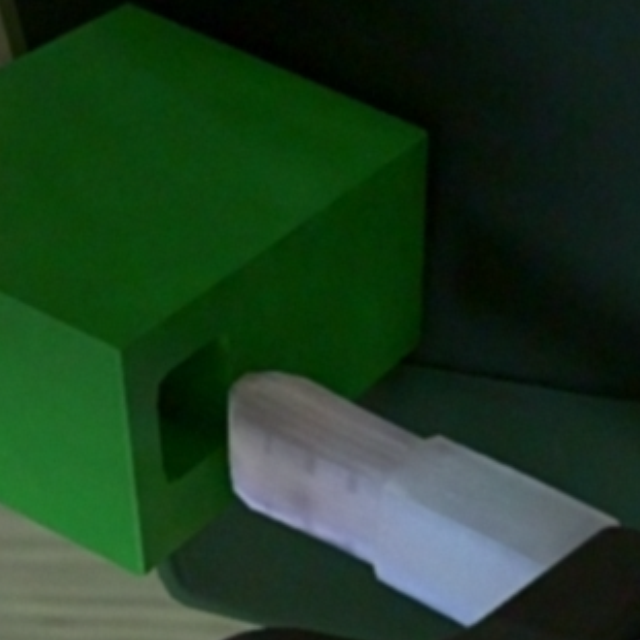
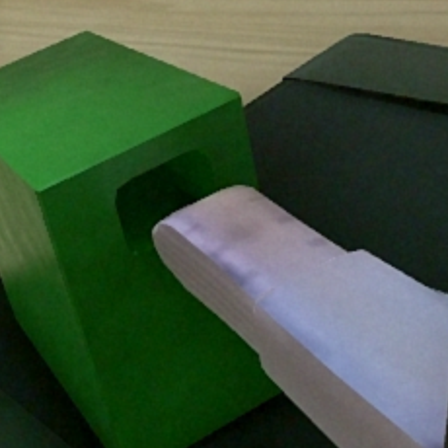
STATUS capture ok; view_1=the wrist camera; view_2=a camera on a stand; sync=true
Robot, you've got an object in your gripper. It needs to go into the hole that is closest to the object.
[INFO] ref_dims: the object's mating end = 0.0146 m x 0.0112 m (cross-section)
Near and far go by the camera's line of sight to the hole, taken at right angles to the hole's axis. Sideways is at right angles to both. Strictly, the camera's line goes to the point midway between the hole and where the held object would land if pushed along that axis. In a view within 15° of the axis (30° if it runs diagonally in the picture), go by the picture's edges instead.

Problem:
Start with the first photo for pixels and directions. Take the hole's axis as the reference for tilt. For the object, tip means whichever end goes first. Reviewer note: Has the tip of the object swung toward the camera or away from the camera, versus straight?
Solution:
The tip has swung 2° toward the camera.
